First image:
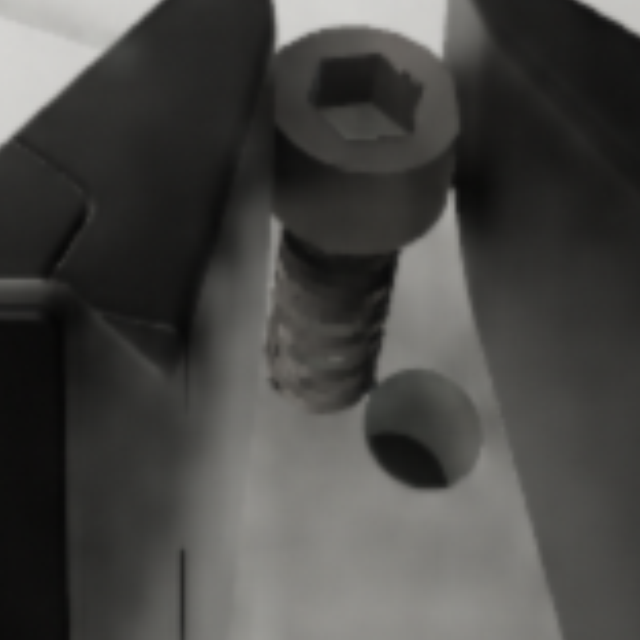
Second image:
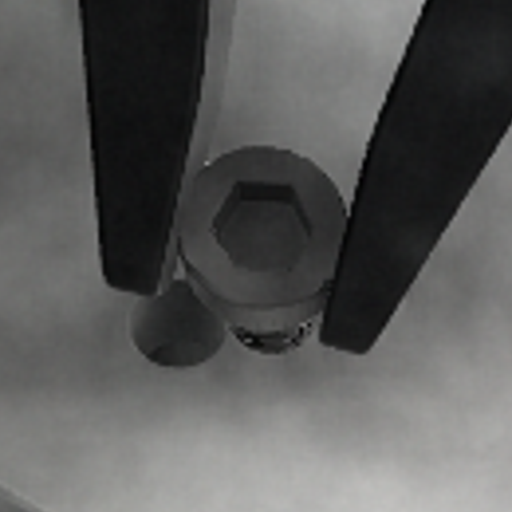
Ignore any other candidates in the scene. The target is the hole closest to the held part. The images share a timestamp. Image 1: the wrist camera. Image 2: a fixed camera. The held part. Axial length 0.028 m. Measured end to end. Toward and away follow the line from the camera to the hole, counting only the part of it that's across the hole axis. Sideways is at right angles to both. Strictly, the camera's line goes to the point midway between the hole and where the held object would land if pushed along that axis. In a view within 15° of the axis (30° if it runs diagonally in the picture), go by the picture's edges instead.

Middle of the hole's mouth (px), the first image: (423, 427)
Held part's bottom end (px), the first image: (319, 363)
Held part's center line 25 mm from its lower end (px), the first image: (358, 129)
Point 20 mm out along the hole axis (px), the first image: (475, 321)
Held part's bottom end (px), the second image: (272, 311)
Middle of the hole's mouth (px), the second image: (177, 323)
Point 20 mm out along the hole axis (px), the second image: (169, 222)
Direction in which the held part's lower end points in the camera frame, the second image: [-0.13, 0.13, 0.98]
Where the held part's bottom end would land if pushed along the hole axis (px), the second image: (271, 353)
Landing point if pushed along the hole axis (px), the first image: (303, 411)
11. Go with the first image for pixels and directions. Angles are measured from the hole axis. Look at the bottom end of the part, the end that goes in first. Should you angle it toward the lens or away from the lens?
away
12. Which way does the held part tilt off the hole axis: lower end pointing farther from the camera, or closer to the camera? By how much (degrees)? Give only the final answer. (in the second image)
Farther, 12.7°
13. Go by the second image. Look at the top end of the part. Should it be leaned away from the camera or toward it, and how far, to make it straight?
Away from the camera, 12.7 degrees
